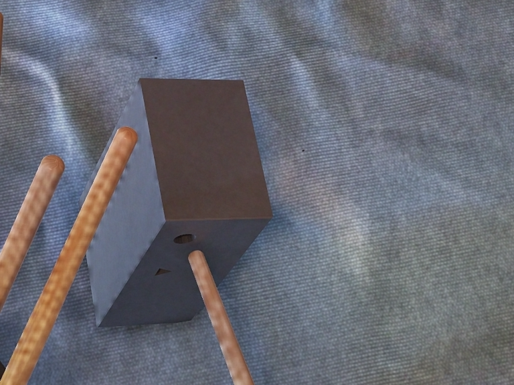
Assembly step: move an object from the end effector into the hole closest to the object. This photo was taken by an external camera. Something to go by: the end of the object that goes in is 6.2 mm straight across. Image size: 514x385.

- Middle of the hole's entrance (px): [184, 238]
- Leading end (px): [194, 253]
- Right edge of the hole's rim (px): [195, 236]
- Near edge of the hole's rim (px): [183, 234]
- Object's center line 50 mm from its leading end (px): [239, 372]
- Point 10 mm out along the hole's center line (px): [189, 264]
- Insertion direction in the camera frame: [-0.19, -0.89, 0.42]
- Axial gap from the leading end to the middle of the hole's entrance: 3 mm
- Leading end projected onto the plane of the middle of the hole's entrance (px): [193, 246]

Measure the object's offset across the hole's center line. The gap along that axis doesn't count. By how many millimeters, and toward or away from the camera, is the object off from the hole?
9 mm away from the camera.

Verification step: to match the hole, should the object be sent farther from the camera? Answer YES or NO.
NO

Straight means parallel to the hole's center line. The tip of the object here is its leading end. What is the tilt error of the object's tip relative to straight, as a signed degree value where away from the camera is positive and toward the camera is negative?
+8.8°

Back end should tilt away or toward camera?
away
